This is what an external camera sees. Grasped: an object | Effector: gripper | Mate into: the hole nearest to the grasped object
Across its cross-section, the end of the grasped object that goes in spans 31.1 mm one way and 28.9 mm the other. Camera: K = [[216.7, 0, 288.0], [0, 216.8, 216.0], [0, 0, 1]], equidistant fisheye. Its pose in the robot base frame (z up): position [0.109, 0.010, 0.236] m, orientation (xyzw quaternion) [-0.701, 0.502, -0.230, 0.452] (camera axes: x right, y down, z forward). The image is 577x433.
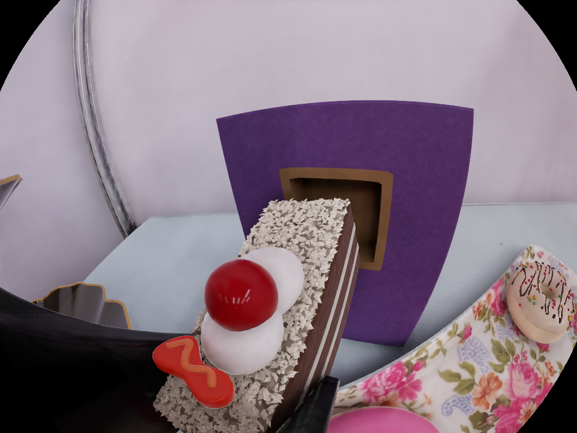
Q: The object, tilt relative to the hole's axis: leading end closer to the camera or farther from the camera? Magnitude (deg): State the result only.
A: 11 degrees closer
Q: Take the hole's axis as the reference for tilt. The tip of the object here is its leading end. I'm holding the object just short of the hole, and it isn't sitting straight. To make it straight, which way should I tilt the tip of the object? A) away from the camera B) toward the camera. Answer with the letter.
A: A
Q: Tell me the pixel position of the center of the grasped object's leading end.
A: (318, 230)
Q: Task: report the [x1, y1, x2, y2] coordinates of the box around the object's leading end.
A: [268, 194, 361, 259]
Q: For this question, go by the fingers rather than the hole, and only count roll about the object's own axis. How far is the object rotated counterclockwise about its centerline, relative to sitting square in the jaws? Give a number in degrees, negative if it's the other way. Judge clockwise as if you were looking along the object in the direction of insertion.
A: 5
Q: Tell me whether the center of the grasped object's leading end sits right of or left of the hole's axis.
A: left
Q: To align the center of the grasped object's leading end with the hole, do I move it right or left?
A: right
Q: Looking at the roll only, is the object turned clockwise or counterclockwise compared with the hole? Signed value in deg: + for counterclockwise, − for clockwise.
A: 7
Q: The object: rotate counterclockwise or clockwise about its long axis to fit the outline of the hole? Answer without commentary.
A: clockwise
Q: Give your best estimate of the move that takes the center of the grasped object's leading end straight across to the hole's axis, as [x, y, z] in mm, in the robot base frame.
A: [0.0, -4.9, 0.2]
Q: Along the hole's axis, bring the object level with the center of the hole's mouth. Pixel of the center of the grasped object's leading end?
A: (322, 222)
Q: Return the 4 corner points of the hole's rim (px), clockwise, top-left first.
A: (289, 177), (381, 181), (374, 263), (299, 252)
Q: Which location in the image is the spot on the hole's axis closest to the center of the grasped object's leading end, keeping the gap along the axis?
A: (331, 231)
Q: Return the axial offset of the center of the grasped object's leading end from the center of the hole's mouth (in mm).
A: 6.0
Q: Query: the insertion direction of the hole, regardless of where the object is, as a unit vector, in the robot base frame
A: [1.00, 0.00, 0.00]
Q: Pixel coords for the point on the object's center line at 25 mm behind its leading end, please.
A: (294, 290)
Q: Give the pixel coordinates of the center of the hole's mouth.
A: (335, 222)
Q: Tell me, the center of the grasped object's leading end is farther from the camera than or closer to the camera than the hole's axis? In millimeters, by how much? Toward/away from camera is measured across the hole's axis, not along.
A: 2.1 mm farther
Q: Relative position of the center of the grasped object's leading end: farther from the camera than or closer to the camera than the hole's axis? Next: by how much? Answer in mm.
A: 2.1 mm farther
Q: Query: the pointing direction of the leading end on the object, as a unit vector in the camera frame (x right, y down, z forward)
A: [0.36, -0.67, 0.65]
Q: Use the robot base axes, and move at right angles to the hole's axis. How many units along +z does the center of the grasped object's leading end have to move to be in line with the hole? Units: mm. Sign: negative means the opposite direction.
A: 0.2
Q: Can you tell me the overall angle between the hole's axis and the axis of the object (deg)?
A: 12
